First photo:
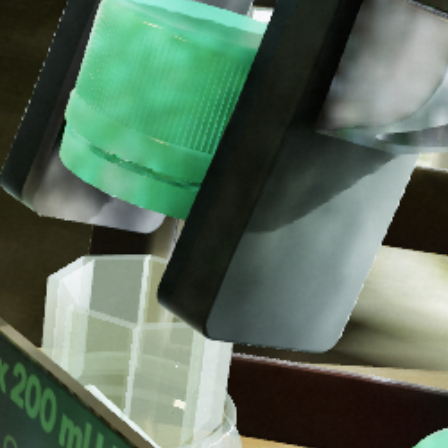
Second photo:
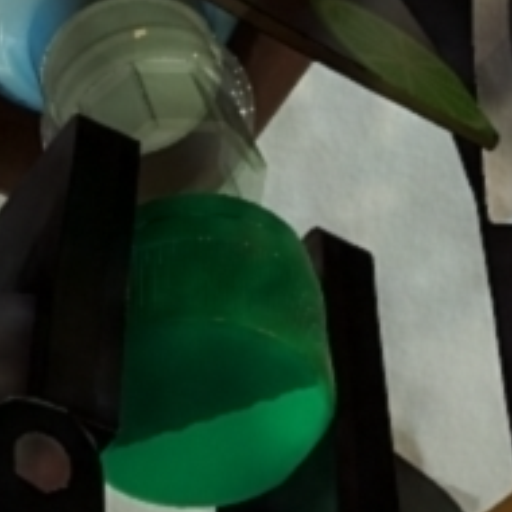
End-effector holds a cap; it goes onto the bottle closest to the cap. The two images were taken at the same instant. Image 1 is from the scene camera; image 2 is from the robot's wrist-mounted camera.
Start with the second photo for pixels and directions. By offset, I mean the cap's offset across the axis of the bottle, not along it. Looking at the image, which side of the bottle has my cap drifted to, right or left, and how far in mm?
Left, 2 mm
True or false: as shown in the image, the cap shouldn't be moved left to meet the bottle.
True
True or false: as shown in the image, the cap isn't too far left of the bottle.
False
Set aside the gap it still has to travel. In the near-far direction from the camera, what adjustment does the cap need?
Move it nearer the camera.
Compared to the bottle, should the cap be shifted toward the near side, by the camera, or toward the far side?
Toward the near side, 4 mm.
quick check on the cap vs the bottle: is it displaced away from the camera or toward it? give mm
away from the camera, 4 mm
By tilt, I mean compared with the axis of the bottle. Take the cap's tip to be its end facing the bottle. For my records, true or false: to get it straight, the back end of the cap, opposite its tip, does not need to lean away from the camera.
True
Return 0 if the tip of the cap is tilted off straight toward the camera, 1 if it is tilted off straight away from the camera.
0
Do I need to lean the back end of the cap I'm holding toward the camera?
Yes.
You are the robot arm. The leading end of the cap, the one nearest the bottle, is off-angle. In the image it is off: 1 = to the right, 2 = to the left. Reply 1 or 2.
1
